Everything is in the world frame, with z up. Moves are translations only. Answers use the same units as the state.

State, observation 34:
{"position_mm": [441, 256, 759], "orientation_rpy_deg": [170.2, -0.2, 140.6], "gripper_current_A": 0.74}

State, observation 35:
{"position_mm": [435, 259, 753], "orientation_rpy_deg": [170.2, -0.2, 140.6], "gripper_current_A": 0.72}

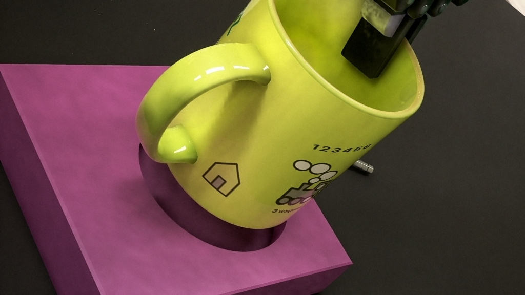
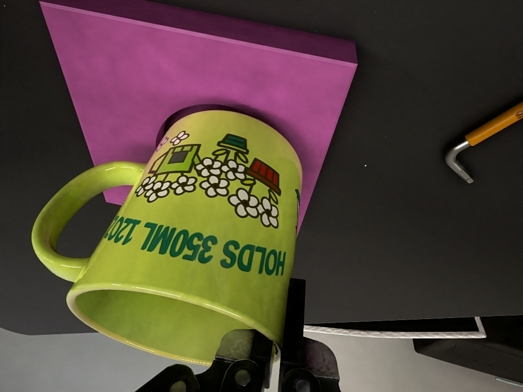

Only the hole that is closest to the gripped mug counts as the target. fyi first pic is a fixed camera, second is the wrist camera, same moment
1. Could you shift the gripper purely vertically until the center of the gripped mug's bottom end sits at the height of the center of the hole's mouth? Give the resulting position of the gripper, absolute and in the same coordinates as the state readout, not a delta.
[435, 259, 745]
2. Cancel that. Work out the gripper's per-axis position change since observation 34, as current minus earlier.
[-6, 3, -6]
